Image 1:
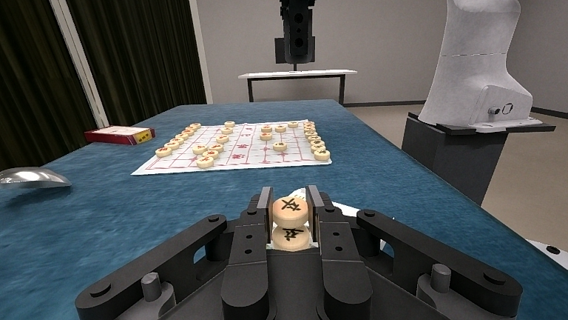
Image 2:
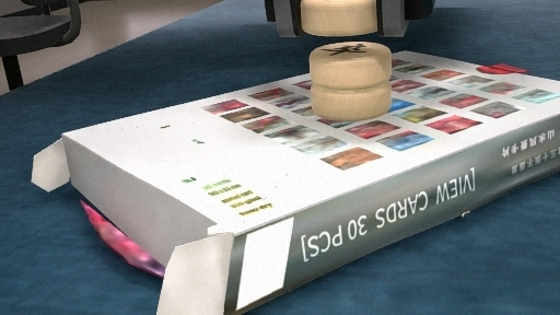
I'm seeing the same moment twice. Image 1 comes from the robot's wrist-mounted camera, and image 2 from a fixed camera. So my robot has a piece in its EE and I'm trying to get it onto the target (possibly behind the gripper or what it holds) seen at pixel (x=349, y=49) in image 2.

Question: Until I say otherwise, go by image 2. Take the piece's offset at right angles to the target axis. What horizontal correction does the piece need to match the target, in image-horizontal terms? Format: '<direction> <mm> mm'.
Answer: right 1.5 mm
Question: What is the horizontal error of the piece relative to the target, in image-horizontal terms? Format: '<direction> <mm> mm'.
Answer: left 1.5 mm
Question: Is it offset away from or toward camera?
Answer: Toward
